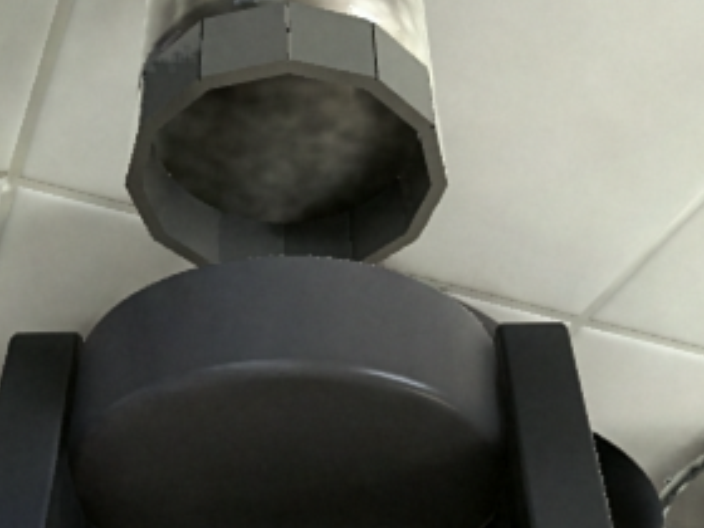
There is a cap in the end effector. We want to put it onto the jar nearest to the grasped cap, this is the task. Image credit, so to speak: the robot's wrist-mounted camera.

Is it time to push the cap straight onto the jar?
Yes. It's lined up and straight, so guide it straight on.
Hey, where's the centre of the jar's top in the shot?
(286, 186)
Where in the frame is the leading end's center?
(288, 387)
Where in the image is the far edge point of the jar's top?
(287, 287)
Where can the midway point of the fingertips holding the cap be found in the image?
(287, 374)
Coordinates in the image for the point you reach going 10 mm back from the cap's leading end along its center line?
(288, 469)
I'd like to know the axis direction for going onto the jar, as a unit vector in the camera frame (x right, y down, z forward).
[0.00, -0.79, 0.62]
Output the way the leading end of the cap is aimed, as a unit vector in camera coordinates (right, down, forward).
[0.00, -0.79, 0.61]
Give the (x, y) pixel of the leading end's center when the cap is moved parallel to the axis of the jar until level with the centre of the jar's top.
(286, 187)
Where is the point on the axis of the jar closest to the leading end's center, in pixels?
(287, 386)
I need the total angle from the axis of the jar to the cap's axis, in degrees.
0°
